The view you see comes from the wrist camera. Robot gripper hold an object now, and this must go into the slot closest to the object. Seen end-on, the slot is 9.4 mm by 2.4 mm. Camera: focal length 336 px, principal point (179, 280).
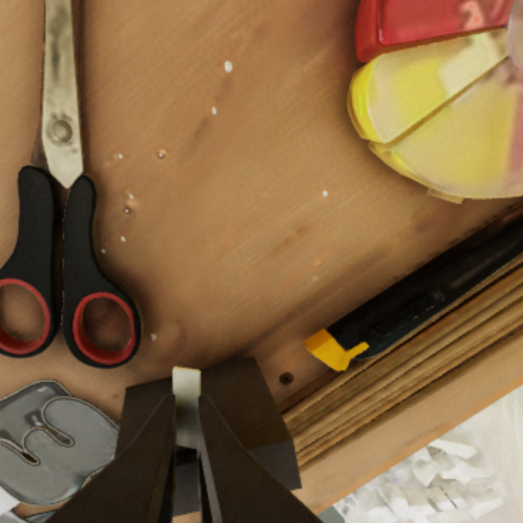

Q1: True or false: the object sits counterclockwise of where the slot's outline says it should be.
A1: False.
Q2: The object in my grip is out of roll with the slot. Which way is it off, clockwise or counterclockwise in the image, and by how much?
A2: Clockwise, by 20°.
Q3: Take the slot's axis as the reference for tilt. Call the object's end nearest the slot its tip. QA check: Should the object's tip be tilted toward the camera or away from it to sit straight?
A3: The tip should be tilted 4° toward the camera.
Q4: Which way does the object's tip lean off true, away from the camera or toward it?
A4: Away
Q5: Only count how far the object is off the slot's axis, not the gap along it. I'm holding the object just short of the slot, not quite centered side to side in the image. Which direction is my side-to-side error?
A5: Rightward.
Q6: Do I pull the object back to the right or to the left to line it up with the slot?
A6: left
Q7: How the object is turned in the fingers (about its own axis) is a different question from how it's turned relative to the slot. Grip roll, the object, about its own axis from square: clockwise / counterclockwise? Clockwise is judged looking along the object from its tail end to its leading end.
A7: clockwise
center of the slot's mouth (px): (186, 452)
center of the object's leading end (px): (187, 445)
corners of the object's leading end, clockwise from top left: (175, 440), (200, 446), (199, 450), (173, 444)
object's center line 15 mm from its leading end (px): (186, 409)
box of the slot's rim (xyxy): [172, 446, 200, 458]
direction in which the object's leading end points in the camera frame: [0.02, 0.93, 0.35]
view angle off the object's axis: 43°
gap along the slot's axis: 2.6 mm
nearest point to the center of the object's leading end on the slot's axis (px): (184, 446)
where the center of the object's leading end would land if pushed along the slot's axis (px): (188, 451)
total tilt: 13°
